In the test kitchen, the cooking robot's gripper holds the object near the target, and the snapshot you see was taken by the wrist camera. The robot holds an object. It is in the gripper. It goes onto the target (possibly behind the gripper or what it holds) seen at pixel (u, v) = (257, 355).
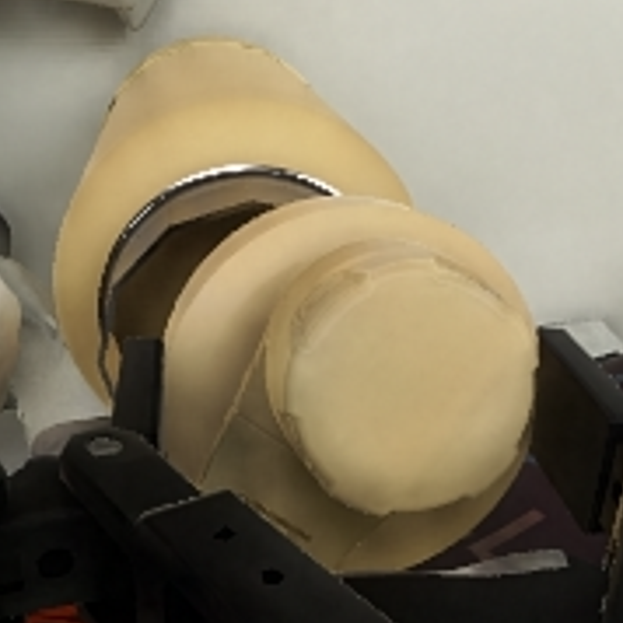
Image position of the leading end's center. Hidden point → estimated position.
[338, 374]

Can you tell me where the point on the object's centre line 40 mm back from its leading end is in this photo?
[385, 445]

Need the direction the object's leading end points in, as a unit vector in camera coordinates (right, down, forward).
[-0.02, -0.18, 0.98]

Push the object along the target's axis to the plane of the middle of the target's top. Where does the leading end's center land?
[333, 360]

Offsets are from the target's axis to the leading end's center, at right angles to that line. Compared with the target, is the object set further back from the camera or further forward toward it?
Further back

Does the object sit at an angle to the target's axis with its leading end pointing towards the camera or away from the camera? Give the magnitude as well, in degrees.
away, 8°

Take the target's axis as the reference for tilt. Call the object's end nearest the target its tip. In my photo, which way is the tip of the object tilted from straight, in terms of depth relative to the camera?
Away from the camera
